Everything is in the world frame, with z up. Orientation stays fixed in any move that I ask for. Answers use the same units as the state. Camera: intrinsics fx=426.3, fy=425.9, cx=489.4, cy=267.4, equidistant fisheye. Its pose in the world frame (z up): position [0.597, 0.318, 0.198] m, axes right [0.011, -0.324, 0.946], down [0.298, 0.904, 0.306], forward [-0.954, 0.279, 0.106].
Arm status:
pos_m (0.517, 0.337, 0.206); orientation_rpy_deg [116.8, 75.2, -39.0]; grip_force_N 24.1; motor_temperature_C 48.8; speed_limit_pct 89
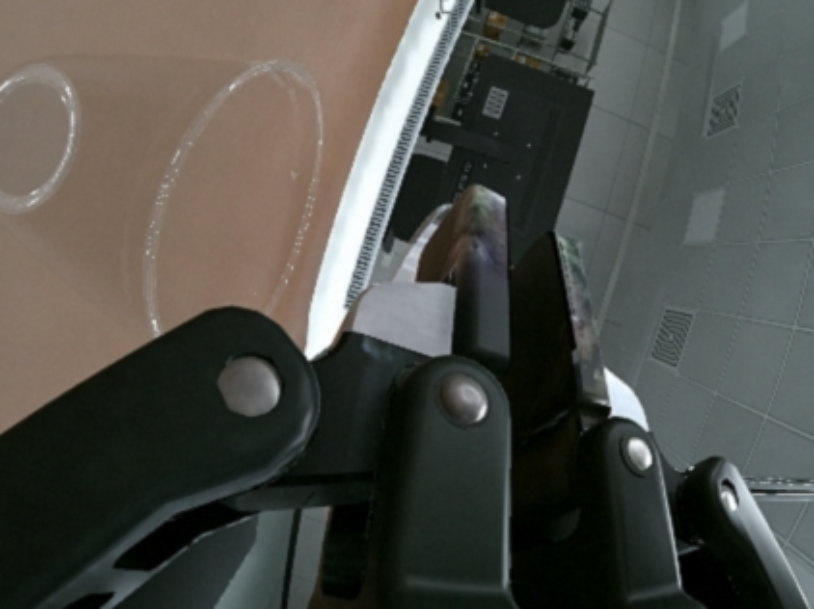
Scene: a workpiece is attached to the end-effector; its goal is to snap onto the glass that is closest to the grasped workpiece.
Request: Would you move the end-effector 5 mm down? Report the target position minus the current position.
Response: (0.000, 0.000, -0.005)
